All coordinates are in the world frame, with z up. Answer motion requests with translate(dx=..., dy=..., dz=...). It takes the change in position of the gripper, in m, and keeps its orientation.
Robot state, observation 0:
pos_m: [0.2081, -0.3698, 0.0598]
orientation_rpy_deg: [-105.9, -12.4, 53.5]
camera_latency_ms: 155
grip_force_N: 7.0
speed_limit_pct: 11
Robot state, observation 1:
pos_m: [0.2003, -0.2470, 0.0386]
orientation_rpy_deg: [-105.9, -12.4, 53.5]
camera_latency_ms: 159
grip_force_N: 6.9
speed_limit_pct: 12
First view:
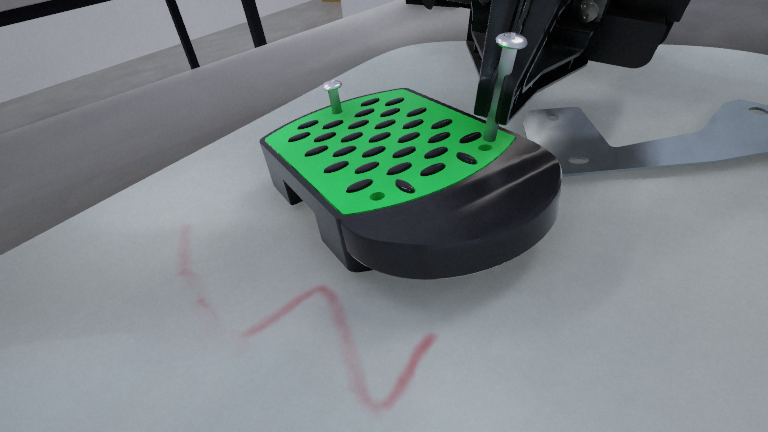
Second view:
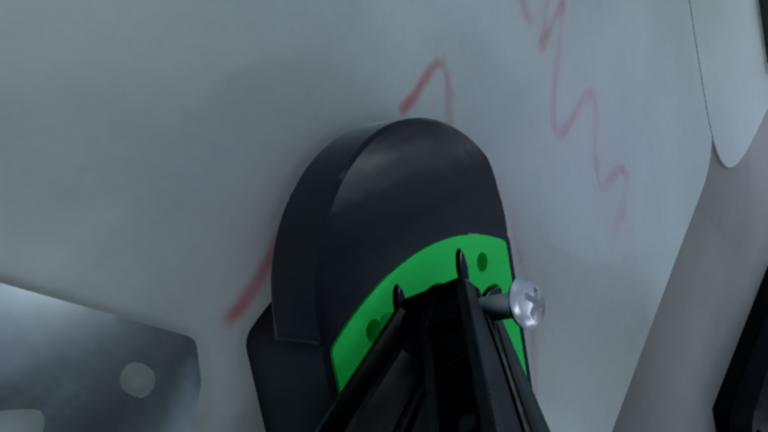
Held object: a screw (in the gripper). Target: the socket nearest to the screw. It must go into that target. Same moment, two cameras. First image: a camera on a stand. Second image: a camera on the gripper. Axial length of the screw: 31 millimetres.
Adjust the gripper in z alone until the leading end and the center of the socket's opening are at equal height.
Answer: translate(dx=0.0000, dy=0.0000, dz=-0.0036)

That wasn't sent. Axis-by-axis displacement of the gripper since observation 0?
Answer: [-0.0078, 0.1228, -0.0212]
